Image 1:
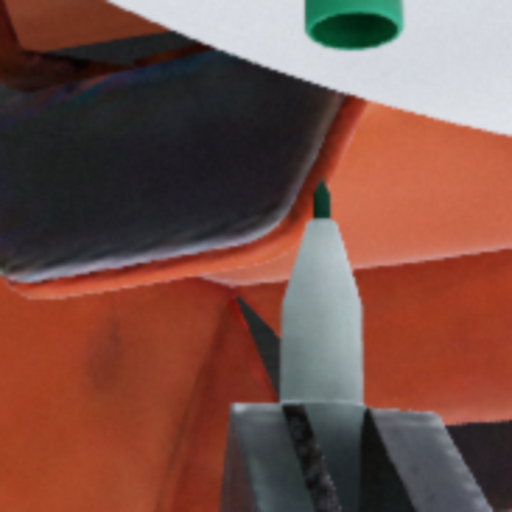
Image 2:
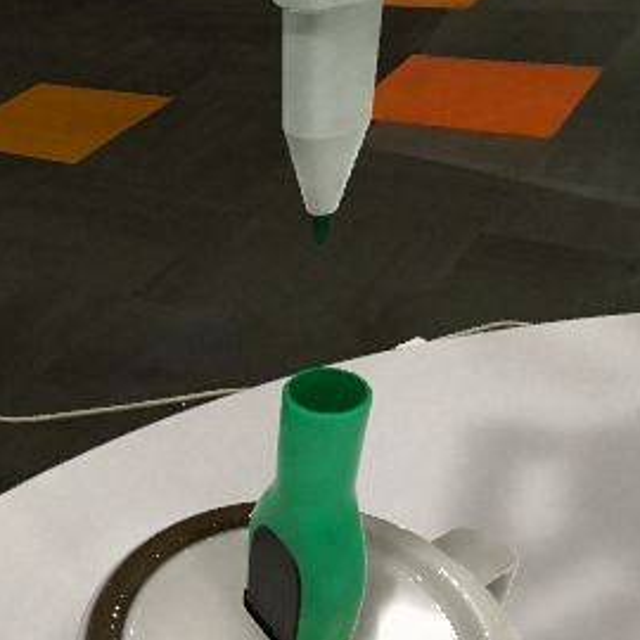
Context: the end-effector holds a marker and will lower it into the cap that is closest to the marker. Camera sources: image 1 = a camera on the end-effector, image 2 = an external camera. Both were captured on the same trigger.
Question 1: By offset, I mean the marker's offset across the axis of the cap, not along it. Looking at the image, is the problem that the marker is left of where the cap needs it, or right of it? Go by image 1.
It's left of it.
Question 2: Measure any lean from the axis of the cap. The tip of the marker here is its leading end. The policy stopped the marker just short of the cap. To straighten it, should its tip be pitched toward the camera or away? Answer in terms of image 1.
Its tip should be pitched away from the camera.
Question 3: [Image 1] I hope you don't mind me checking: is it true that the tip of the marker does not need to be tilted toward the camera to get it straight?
Yes
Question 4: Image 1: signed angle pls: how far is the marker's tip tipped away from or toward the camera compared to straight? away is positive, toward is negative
-5°
